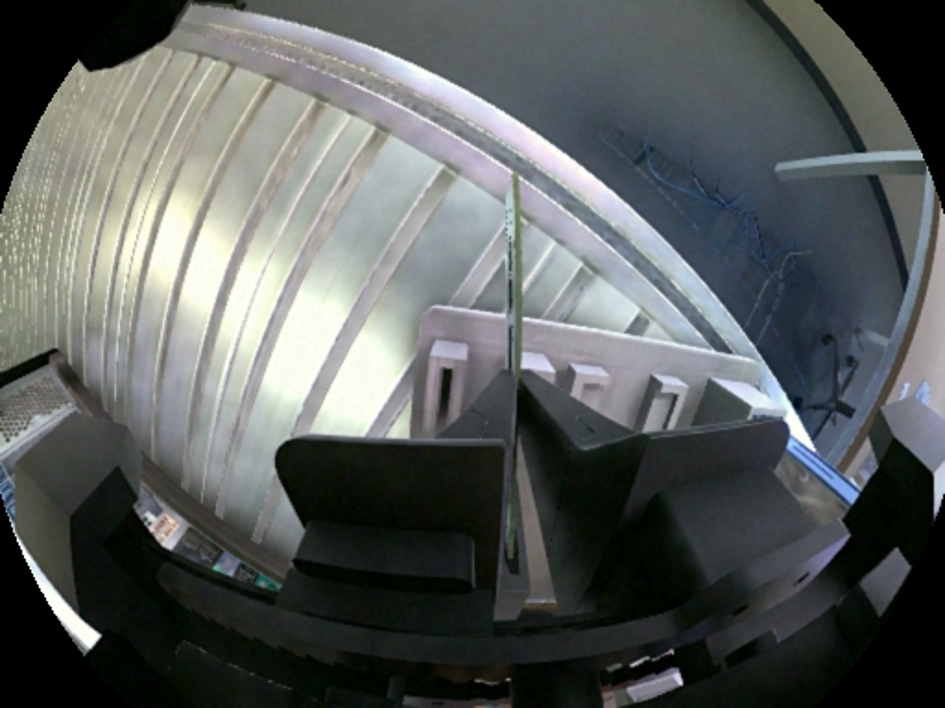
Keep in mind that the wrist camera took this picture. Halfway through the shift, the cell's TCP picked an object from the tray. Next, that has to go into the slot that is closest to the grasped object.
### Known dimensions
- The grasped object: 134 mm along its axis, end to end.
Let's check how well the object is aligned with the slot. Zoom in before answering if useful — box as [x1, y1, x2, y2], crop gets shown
[340, 240, 750, 650]
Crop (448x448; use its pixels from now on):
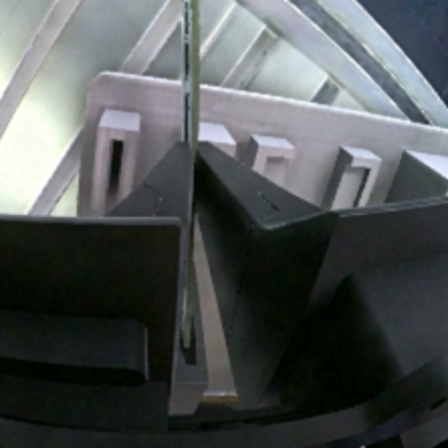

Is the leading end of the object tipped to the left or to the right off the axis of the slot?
right

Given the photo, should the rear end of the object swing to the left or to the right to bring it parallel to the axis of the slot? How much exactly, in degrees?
10.4 degrees right

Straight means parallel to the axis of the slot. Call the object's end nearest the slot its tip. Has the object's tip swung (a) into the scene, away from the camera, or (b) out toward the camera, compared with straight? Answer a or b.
b

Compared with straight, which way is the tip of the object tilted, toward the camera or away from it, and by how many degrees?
Toward the camera, 2.5°

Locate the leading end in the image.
(184, 319)

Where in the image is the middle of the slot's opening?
(187, 332)

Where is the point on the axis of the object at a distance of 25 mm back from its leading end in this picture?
(186, 269)

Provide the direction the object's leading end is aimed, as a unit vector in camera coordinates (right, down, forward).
[0.02, 0.98, 0.22]

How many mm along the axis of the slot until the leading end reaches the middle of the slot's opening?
7.4 mm

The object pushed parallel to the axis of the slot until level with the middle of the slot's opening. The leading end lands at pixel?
(180, 331)

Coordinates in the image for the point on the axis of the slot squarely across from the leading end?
(191, 320)

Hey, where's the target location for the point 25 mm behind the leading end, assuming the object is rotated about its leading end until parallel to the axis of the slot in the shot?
(198, 273)

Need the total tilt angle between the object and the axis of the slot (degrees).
10.7
